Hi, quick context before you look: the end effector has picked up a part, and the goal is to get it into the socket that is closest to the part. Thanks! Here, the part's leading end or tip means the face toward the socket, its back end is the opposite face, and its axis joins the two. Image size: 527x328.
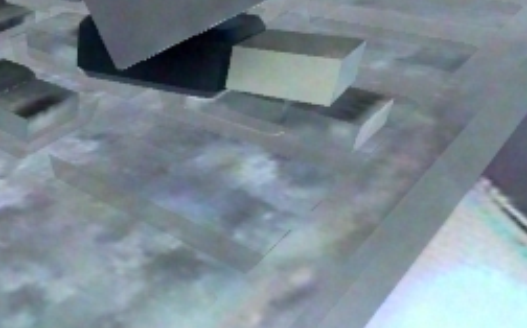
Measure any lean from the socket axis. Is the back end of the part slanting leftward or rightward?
It slants rightward.
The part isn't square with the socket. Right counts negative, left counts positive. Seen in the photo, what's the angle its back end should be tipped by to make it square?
2°
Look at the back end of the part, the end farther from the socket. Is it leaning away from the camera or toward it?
Away
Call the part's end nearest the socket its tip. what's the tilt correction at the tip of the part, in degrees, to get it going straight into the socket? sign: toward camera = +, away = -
-10°
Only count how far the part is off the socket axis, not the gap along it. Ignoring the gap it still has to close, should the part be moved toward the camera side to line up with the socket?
No
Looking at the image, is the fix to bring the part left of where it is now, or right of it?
The fix is to bring it left.
